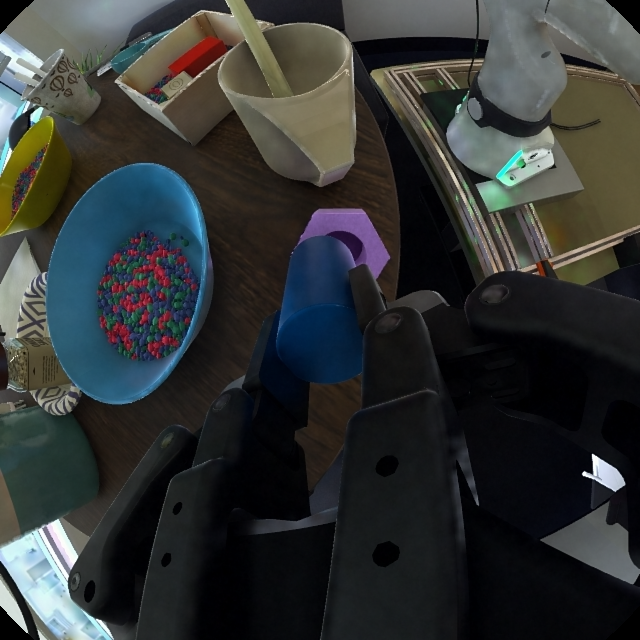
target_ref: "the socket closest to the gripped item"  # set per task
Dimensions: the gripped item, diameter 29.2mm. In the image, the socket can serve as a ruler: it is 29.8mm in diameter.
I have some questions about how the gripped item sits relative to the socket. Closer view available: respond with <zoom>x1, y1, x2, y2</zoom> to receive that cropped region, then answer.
<zoom>210, 170, 450, 410</zoom>
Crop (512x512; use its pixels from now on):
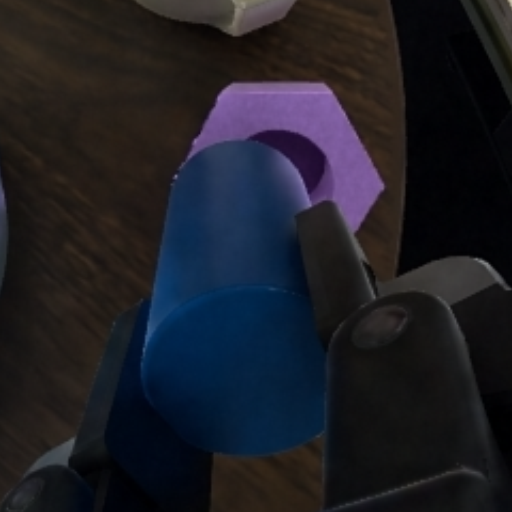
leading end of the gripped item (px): x=238, y=203
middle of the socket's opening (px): x=277, y=185
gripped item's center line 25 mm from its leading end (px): x=242, y=258
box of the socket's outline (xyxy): [221, 129, 334, 239]
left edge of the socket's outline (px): x=220, y=184
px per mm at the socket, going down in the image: 3.7
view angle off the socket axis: 12.9°
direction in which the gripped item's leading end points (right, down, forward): [-0.02, -0.55, 0.83]
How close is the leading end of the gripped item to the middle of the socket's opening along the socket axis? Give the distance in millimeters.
Unclear from nearly end-on: roughly 26 to 44 mm. A look from the side would settle it.
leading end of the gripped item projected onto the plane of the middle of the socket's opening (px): x=246, y=172
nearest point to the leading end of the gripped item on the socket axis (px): x=275, y=219
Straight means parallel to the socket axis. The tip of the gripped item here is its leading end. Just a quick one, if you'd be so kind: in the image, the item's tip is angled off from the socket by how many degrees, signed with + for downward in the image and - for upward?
-8.3°
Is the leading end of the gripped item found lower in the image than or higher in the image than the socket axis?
higher
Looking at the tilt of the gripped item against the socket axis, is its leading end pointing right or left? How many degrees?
5.6° left
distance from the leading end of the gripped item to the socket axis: 8.7 mm
